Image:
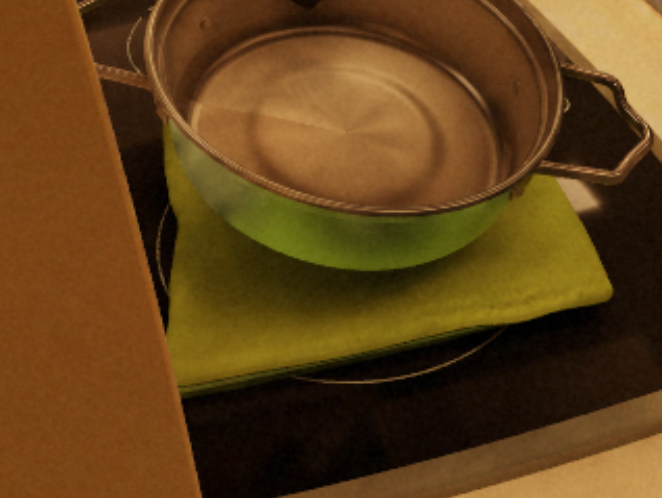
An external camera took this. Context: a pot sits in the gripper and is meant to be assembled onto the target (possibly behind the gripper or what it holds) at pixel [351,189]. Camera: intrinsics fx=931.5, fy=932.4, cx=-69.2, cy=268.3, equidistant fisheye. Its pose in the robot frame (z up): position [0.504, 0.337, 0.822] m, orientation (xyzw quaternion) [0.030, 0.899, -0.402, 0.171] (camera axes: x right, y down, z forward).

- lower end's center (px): (345,136)
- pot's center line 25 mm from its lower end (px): (356,59)
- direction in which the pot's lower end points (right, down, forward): [0.21, 0.60, 0.77]
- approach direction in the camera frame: [0.33, 0.71, 0.62]
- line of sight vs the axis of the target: 50 degrees
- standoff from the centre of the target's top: 15.9 mm
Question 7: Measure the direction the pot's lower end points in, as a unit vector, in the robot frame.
[0.13, -0.18, -0.97]
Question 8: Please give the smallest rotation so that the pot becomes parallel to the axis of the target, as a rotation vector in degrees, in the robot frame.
[11, 8, 0]
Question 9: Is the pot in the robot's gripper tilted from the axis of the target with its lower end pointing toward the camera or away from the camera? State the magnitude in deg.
away, 9 degrees
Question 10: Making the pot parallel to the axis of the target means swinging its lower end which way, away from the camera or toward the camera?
toward
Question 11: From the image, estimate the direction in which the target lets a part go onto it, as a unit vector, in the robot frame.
[0.00, 0.00, -1.00]
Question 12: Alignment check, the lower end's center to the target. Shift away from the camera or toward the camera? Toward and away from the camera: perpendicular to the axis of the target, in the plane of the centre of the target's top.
toward
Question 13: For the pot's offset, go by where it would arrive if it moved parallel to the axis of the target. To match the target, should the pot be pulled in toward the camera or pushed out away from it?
Pulled in
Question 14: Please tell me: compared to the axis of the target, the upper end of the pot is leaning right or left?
right
